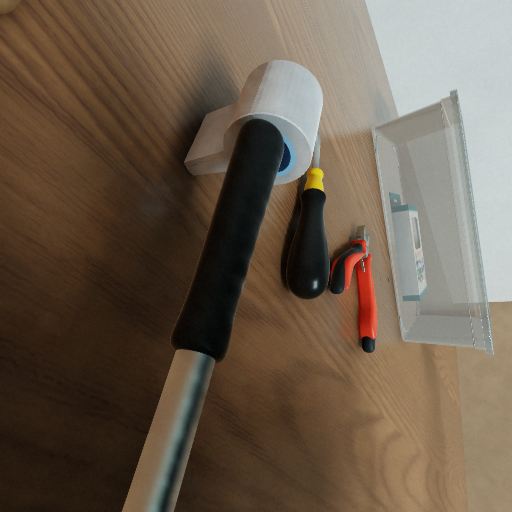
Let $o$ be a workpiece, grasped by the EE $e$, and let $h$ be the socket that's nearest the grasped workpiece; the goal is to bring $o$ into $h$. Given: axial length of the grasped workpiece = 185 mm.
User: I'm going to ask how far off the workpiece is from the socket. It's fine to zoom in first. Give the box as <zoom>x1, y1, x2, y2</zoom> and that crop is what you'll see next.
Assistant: <zoom>120, 50, 400, 330</zoom>
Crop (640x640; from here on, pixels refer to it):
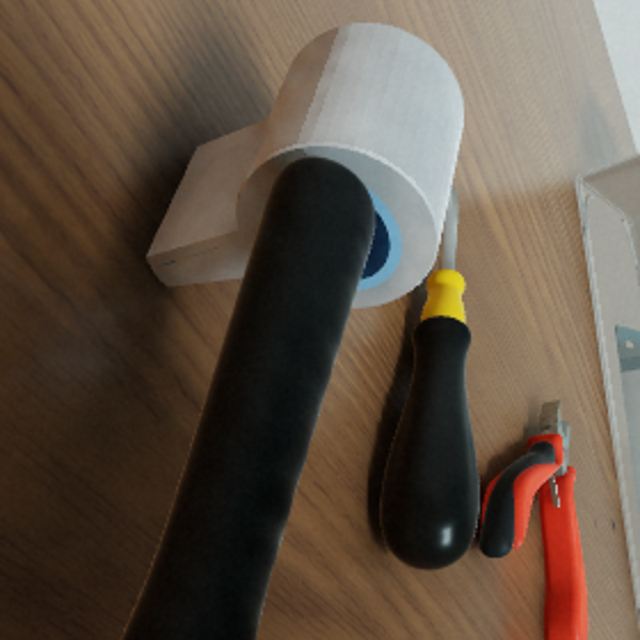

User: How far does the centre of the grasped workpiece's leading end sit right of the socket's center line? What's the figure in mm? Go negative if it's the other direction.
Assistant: -3.0

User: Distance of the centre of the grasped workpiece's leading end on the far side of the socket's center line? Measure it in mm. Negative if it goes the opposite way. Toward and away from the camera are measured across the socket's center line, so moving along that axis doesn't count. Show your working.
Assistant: Leading end at (328, 194), socket at (335, 235)
Gap along the axis ≈ 0.5 mm
Pushed straight in, it lands at (329, 192)
Its miss has a component of 38.9 px toward the camera
Scale that way ≈ 4.67 px/mm
Offset = 38.9 / 4.67 = 8.3 mm
Answer: -8.3

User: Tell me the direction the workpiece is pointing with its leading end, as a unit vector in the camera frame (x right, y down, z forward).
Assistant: [0.22, -0.84, 0.50]

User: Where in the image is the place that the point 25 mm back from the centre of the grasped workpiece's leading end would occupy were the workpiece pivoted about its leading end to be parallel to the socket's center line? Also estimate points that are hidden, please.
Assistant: (293, 304)

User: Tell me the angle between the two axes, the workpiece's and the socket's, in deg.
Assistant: 1
